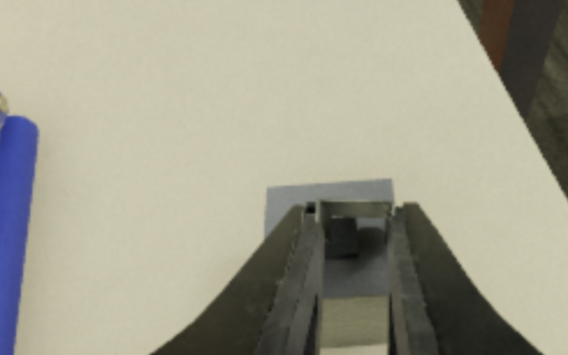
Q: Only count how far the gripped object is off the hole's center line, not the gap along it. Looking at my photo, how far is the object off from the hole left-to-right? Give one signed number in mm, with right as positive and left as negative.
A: +8 mm
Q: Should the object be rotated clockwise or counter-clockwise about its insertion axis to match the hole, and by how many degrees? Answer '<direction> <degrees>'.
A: counter-clockwise 6
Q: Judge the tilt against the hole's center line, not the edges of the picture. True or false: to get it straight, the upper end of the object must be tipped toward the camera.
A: False
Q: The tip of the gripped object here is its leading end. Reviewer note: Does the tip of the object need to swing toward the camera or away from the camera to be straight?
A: The tip needs to swing 21° toward the camera.
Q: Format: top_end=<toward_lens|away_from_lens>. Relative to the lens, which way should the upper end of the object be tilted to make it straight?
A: top_end=away_from_lens
